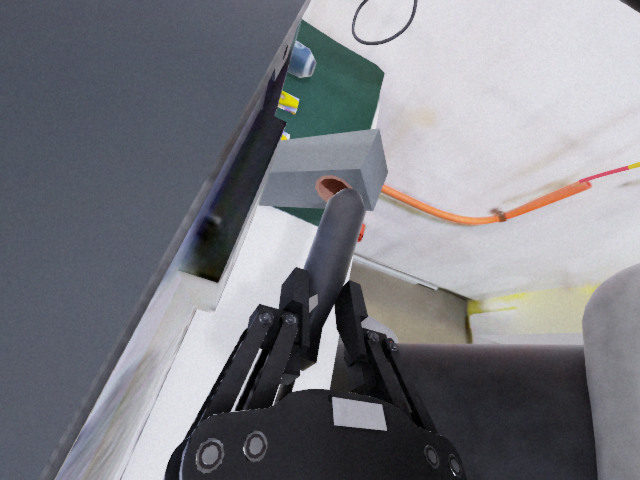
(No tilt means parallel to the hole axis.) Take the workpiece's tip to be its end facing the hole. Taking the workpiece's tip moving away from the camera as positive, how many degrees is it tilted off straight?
-4°
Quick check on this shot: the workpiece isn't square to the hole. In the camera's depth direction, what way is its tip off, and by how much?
Toward the camera, 4°
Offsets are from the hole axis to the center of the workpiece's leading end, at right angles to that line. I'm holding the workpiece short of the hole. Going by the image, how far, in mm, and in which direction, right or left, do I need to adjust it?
10 mm, left
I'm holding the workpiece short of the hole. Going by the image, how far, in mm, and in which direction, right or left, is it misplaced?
10 mm, right
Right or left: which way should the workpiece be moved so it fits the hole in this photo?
left
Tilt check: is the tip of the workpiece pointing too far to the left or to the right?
left
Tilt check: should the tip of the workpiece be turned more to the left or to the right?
right
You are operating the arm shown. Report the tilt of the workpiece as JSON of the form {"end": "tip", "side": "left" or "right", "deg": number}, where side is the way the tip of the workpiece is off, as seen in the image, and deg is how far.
{"end": "tip", "side": "left", "deg": 5}
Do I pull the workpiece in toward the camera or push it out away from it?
Push it out away from the camera, 20 mm.
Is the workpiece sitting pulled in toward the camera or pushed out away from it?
Pulled in toward the camera, 20 mm.
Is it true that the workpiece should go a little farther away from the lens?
Yes
